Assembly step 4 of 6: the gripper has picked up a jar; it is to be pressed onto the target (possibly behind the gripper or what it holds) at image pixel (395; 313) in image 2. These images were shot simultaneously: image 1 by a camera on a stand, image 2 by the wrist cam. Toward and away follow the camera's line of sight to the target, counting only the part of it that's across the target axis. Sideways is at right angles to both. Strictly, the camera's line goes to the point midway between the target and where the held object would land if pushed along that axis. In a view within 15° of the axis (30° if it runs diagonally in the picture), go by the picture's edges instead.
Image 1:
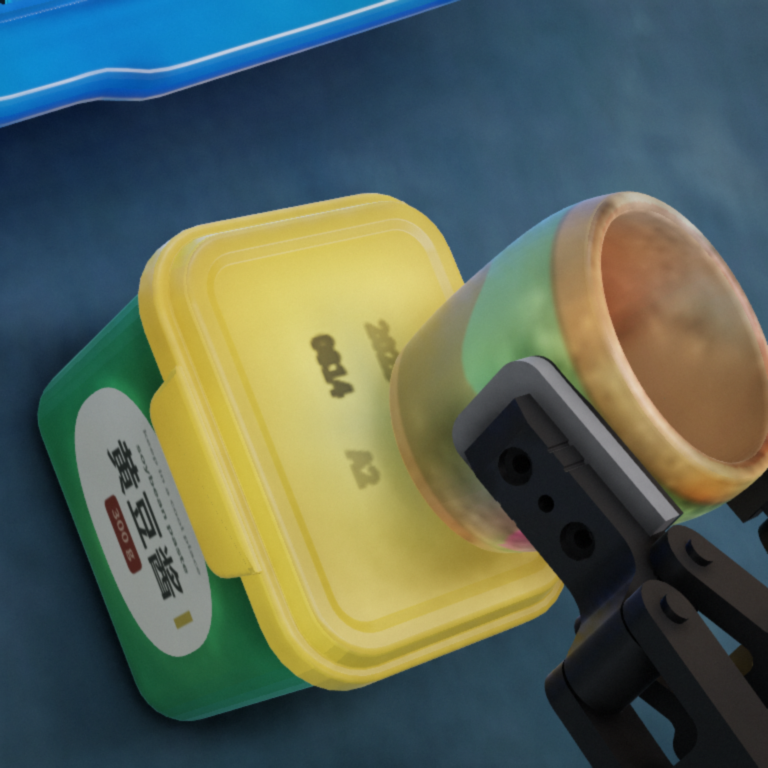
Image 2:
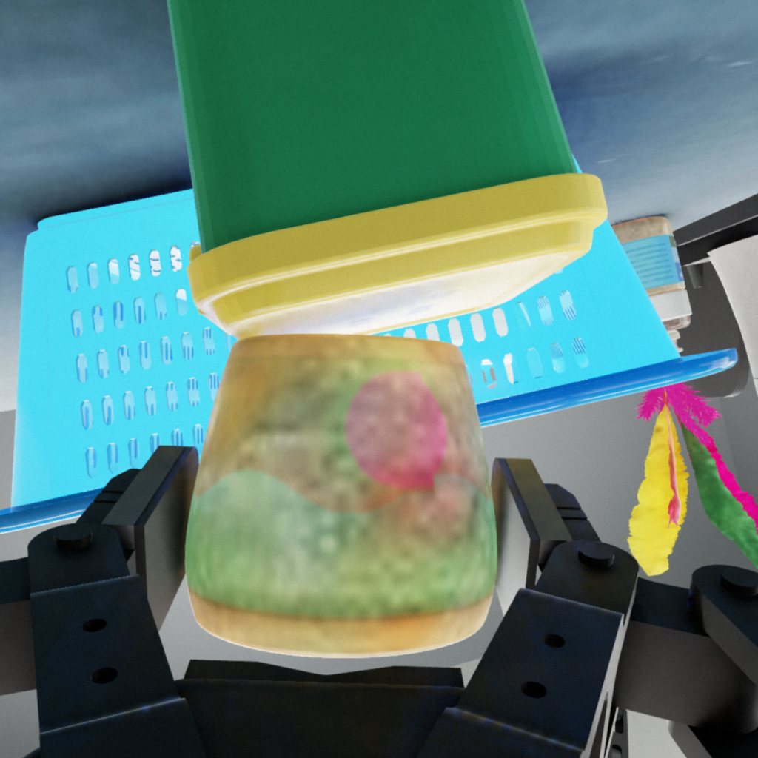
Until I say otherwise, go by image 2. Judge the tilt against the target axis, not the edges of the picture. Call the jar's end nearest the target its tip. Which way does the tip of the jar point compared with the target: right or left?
Right
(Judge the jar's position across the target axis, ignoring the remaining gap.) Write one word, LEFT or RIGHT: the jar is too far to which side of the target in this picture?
LEFT
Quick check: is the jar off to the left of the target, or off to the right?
It's off to the left.
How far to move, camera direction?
11.3 mm away from the camera.
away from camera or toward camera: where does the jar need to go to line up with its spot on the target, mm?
away from camera, 11.3 mm
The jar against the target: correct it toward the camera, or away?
away
